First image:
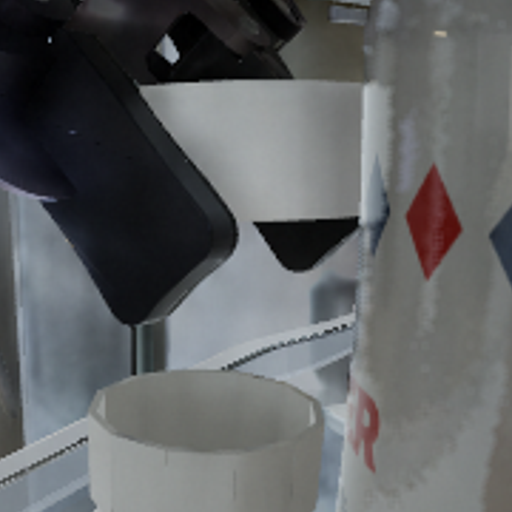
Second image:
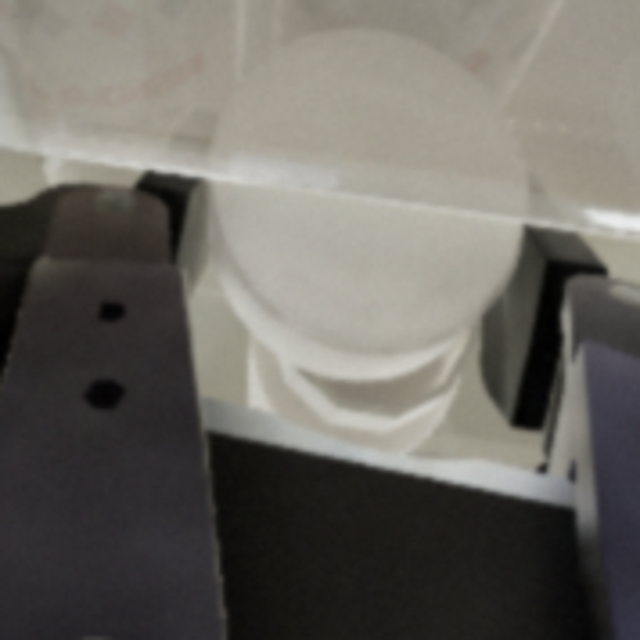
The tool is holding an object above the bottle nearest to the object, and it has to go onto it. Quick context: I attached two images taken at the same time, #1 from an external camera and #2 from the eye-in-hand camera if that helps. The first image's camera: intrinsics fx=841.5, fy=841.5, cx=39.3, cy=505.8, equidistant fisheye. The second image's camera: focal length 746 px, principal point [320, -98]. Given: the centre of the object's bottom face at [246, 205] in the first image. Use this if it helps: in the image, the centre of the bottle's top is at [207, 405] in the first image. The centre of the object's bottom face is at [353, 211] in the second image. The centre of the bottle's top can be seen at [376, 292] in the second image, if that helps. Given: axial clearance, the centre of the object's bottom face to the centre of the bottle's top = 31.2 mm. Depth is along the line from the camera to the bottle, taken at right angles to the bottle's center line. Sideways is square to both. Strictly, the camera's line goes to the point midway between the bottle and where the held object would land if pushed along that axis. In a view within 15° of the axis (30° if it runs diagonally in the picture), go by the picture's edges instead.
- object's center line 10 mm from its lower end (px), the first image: [243, 141]
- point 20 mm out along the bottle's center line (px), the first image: [210, 282]
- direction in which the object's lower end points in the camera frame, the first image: [0.09, 0.90, 0.43]
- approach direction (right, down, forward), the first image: [0.05, 0.88, 0.47]
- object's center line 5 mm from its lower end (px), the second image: [357, 201]
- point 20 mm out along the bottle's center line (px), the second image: [394, 255]
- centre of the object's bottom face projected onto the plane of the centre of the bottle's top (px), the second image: [331, 276]
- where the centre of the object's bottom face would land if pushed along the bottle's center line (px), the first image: [241, 392]
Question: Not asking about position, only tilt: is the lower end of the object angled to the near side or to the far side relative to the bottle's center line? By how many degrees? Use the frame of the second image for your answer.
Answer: far side, 3.4 degrees
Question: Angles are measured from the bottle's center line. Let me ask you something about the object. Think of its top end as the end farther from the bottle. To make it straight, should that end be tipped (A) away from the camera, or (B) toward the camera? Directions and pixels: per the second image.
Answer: A
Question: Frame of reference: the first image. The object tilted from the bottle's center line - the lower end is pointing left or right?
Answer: right
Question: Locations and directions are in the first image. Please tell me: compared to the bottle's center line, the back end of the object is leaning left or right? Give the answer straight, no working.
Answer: left
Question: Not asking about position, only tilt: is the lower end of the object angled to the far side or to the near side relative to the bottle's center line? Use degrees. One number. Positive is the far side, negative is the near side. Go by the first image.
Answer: -1.9
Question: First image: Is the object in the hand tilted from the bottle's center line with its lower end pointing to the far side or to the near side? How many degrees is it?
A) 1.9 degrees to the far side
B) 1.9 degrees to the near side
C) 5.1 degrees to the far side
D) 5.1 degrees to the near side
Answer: B
